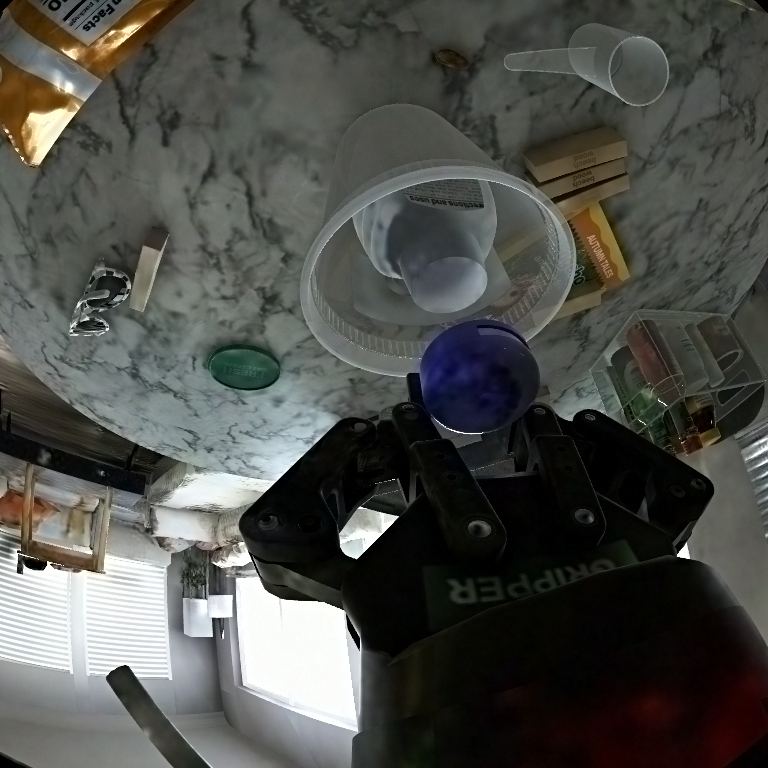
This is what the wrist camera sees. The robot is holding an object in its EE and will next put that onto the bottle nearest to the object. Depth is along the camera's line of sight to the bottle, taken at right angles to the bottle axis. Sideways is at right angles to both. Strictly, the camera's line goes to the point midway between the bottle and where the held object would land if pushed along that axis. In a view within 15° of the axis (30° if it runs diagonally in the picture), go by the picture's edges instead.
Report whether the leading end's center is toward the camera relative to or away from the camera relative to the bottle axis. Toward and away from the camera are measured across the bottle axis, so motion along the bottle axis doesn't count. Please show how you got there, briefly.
Leading end at [475, 367], bottle at [449, 287]
Gap along the axis ≈ 32.4 mm
Pushed straight on, it lands at [455, 301]
Its miss has a component of 15.4 px away from the camera
Scale that way ≈ 1.72 px/mm
Offset = 15.4 / 1.72 = 9.0 mm
Final answer: away
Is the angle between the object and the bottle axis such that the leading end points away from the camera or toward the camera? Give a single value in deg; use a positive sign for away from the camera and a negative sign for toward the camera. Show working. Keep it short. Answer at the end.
If it were straight, the object would be seen about 59° from end-on
It's seen about 40° from end-on
Its rear end leans 59 - 40 = 19° toward the camera, so its leading end points away from the camera
Final answer: 19
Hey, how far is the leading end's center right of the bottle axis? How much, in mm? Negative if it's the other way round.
0.6
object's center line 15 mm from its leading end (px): [485, 396]
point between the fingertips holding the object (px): [454, 390]
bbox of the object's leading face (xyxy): [419, 318, 529, 409]
